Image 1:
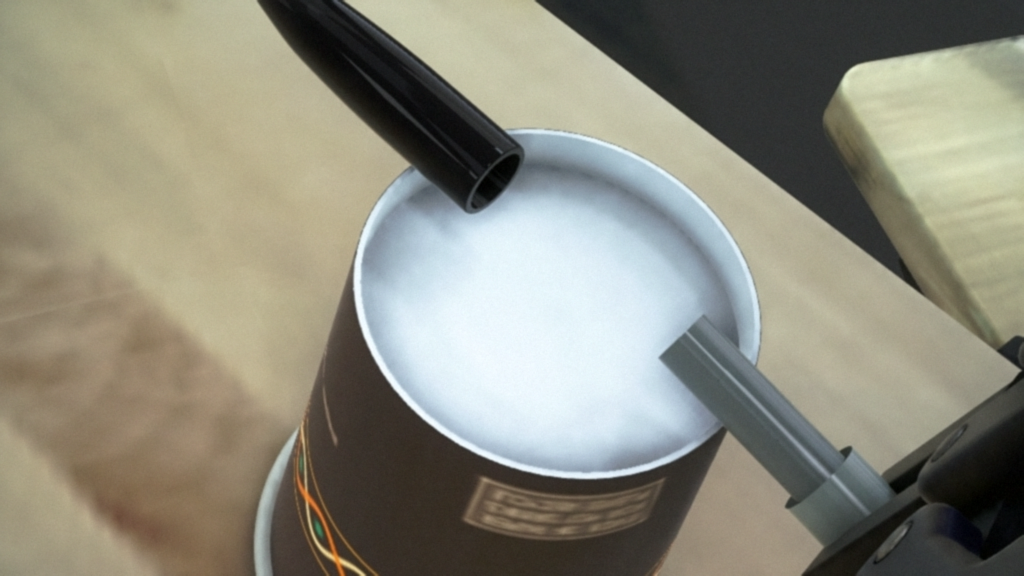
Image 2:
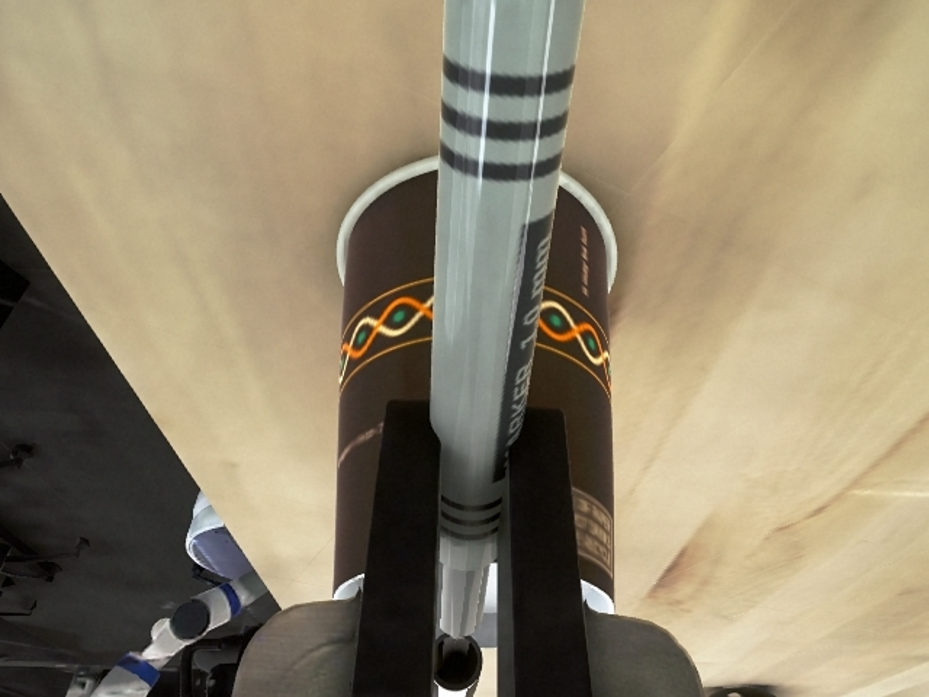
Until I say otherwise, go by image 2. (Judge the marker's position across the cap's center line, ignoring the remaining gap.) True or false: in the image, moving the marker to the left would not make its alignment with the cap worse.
False
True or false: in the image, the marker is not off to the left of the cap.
False
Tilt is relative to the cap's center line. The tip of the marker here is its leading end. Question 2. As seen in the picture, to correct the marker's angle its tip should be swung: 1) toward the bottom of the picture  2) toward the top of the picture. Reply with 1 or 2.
2
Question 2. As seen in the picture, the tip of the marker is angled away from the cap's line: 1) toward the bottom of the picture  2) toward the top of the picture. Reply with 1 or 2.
1
